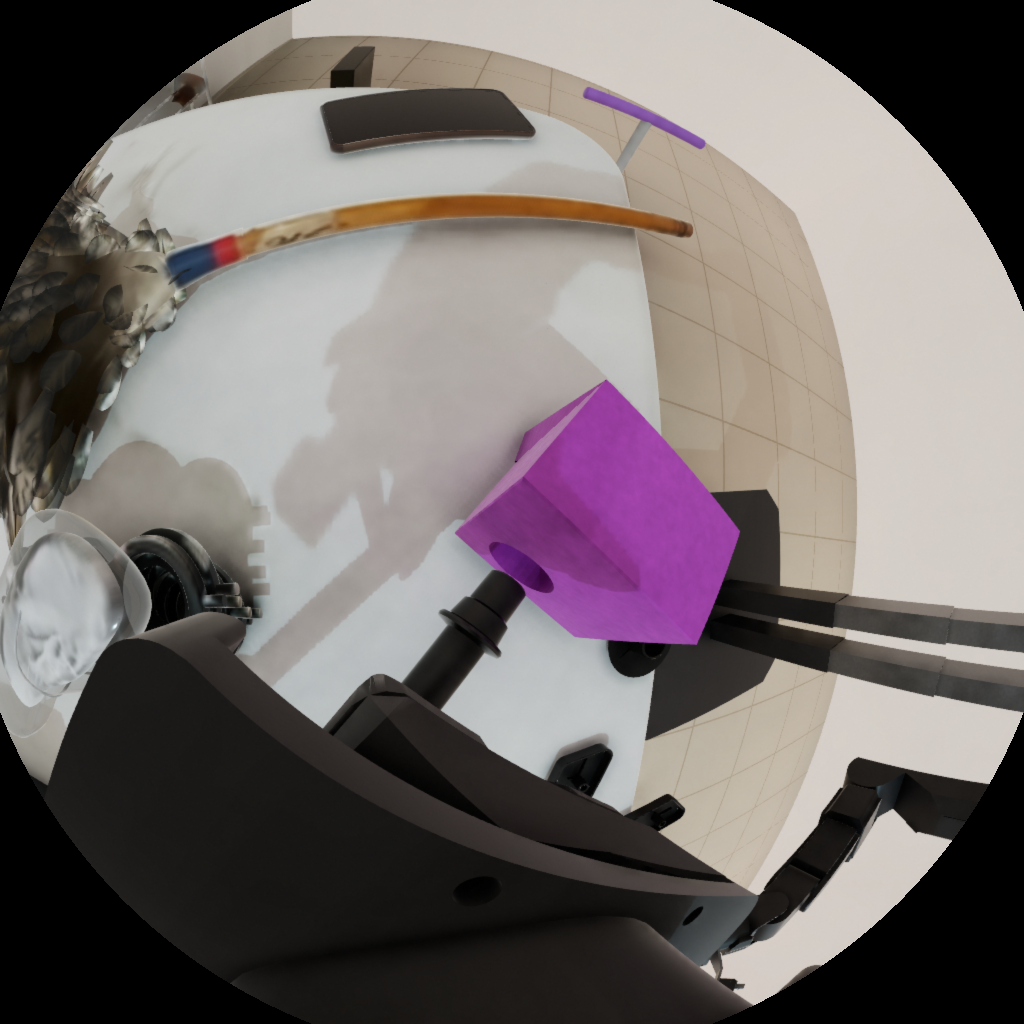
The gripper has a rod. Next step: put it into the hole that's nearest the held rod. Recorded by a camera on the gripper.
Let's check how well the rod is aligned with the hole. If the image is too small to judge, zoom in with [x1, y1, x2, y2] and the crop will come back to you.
[370, 460, 630, 720]
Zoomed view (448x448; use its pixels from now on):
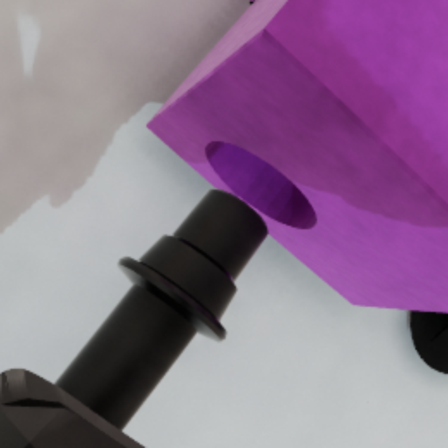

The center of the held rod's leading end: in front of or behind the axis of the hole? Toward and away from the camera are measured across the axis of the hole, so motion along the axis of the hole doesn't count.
in front

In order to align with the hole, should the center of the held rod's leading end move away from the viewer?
yes
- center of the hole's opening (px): x=259, y=187
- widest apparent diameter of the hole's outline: 135 px
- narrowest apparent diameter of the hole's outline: 44 px
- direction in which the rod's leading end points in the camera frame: [0.57, -0.70, 0.42]
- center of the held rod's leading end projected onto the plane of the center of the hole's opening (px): x=273, y=164
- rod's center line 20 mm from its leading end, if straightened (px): x=179, y=289
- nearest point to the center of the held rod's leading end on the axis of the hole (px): x=228, y=228
